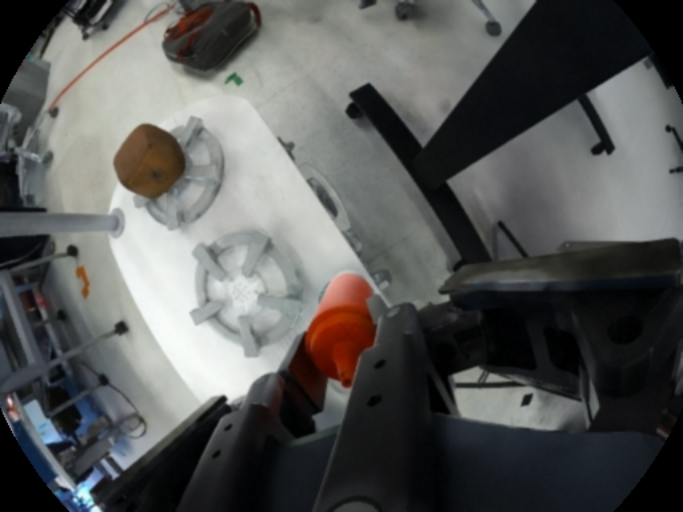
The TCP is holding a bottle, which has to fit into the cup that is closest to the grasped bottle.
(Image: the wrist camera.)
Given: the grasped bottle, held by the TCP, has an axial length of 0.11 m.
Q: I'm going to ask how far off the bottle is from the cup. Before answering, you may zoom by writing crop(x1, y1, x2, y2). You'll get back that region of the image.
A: crop(260, 180, 450, 370)
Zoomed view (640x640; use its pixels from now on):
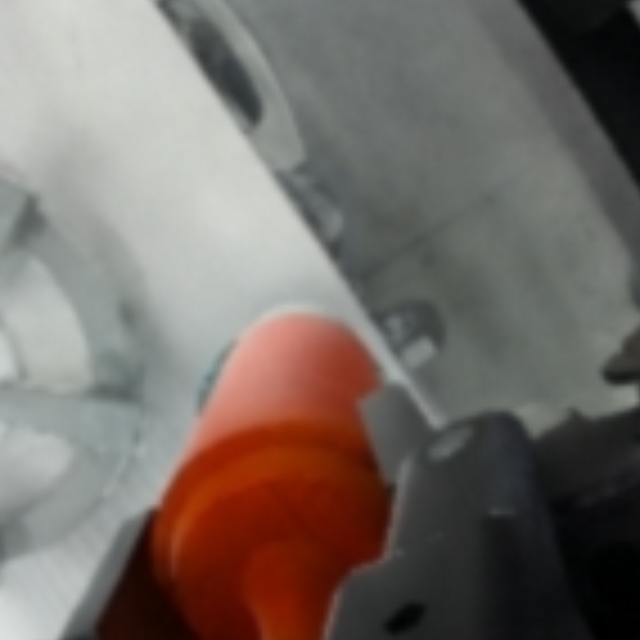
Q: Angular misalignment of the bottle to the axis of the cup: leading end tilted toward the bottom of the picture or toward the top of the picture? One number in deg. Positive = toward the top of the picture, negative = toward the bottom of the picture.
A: 1
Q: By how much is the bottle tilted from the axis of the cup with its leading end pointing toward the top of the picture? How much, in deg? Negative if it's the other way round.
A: 1
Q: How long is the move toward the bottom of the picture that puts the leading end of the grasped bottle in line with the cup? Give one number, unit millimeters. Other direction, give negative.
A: 10.9
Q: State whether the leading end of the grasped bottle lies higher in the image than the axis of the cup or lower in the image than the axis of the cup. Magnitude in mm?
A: 10.9 mm higher
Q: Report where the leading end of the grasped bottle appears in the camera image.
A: (300,390)
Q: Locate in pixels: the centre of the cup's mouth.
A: (296,420)
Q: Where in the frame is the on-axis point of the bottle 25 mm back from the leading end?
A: (299,422)
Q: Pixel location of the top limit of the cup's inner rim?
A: (296,326)
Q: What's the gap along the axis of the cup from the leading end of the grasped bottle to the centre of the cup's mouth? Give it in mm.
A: Can't tell exactly when looking along the axis: roughly 8 to 29 mm. A side view would settle it.
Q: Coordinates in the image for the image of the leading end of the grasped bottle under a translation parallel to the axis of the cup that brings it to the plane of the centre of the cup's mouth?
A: (301,375)
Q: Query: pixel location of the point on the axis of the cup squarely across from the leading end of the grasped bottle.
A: (294,438)
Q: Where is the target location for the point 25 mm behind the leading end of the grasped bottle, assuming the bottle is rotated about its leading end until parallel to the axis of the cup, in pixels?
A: (297,419)
